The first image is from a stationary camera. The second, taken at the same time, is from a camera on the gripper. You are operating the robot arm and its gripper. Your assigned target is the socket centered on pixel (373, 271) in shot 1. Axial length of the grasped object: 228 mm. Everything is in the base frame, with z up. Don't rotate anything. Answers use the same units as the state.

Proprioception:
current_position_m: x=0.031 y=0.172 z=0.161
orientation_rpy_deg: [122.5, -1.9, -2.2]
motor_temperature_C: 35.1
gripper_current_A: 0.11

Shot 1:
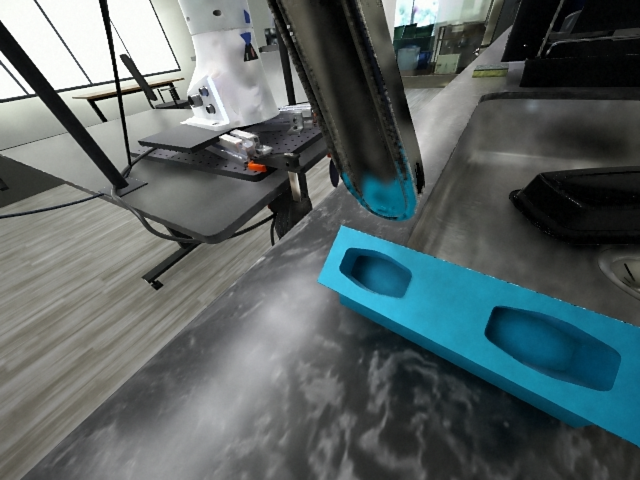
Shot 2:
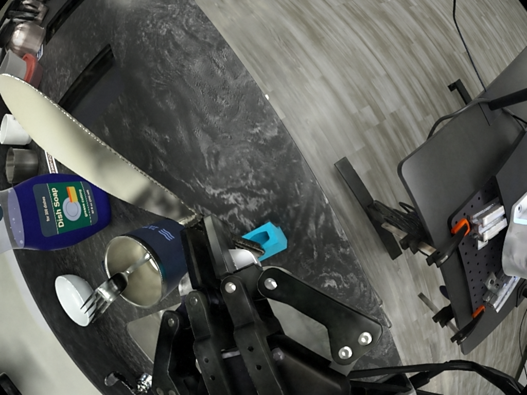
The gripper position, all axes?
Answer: x=0.031 y=0.172 z=0.161
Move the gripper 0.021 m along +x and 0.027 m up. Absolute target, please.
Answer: x=0.052 y=0.172 z=0.188
